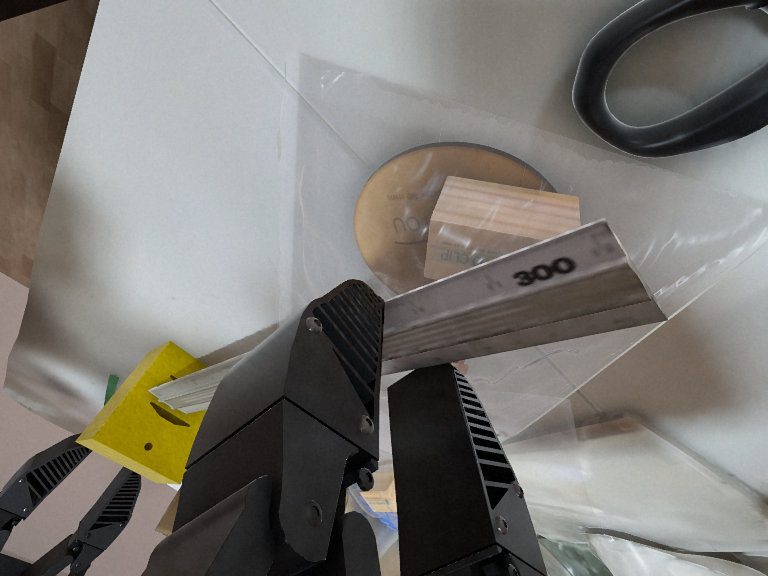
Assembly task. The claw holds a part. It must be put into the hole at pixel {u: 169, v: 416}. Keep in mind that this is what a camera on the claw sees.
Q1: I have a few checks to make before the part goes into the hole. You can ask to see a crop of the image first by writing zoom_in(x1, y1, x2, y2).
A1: zoom_in(100, 340, 250, 490)
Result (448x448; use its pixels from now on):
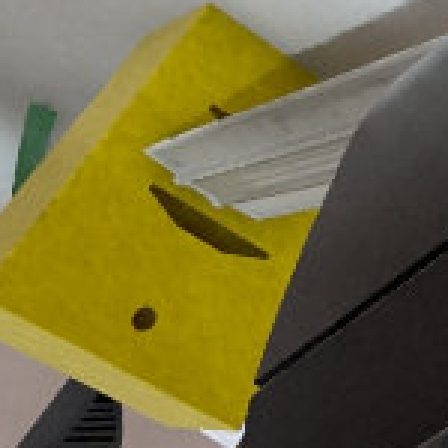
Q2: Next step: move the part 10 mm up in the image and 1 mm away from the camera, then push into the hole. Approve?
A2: Not yet. That move goes the wrong way. Tilt the part's tail end 3.4 degrees away from the camera, pivoting on its leading end. Move the part 10 mm down in the image and 1 mm away from the camera. Then guide it straight in.
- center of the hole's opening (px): [206, 229]
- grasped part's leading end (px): [200, 188]
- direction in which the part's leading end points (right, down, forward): [-0.68, 0.28, 0.68]
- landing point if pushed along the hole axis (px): [196, 189]
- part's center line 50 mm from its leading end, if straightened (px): [287, 166]
